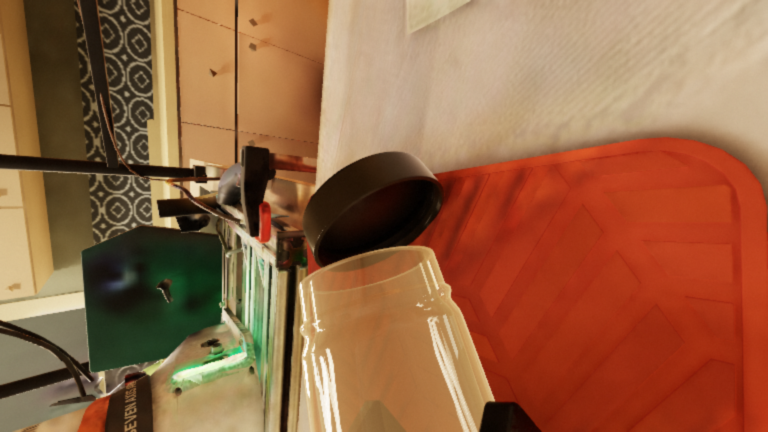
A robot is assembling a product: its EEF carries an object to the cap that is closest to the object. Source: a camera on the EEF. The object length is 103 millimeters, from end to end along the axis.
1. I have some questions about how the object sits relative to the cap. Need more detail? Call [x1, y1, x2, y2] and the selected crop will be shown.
[140, 32, 540, 432]
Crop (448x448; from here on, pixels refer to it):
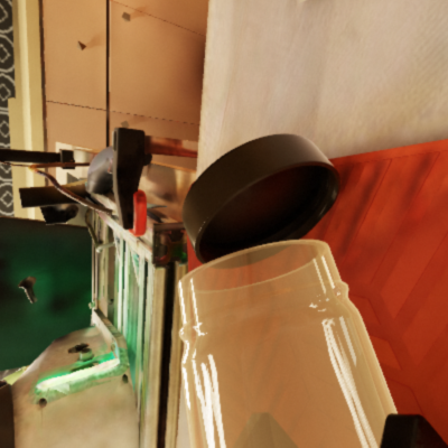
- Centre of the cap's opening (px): [273, 223]
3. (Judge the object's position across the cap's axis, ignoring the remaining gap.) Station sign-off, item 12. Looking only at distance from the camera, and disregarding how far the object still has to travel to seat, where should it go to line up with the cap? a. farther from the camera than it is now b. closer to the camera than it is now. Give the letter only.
b
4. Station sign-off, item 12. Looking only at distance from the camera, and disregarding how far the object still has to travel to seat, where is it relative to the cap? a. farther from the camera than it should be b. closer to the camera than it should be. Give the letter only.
a
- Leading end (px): [256, 269]
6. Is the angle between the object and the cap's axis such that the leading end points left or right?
Right
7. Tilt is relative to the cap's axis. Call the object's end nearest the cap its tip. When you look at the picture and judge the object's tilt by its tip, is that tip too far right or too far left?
The tip is too far right.
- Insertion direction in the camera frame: [-0.47, -0.74, 0.48]
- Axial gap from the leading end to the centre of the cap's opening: 9.3 mm
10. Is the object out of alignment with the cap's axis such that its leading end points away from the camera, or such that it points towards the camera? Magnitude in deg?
5° towards
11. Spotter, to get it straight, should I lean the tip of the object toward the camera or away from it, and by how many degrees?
Away from the camera, 5°
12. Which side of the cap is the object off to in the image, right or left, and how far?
Left, 11.4 mm
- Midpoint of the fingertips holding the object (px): [342, 430]
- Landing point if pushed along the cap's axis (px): [243, 244]
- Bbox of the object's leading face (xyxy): [178, 238, 328, 292]
